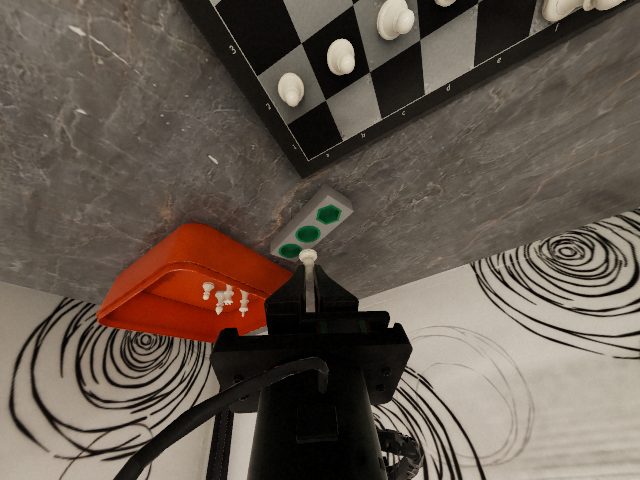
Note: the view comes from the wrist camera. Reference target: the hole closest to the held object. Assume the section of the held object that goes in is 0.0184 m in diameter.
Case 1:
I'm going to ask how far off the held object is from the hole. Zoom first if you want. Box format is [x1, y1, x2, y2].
[250, 220, 350, 320]
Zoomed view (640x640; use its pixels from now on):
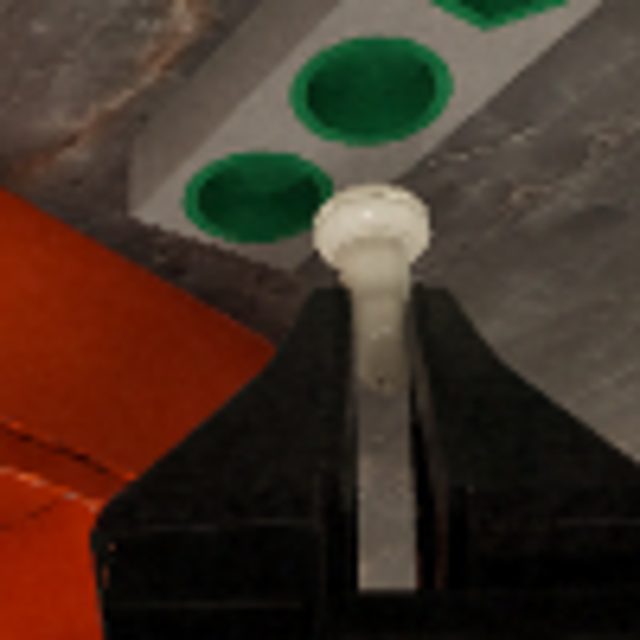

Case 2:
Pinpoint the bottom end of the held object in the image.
(370, 214)

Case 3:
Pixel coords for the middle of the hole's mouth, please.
(371, 93)

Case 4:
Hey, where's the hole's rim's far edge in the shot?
(376, 135)

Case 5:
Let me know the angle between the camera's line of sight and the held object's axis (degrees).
55°

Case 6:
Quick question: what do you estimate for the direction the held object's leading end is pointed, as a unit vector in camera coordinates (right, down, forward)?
[-0.11, -0.77, 0.63]

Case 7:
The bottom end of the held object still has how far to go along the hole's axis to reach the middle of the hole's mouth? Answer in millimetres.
30.7 mm

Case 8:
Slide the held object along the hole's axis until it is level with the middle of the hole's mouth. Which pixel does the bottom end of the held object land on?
(354, 75)

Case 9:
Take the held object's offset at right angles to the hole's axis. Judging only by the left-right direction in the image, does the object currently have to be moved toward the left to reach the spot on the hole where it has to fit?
No

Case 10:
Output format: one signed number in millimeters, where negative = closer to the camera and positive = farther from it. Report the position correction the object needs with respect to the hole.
5.2

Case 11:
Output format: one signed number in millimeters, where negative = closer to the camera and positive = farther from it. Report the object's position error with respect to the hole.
-5.2

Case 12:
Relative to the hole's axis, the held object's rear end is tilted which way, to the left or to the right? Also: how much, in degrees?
Left, 1°
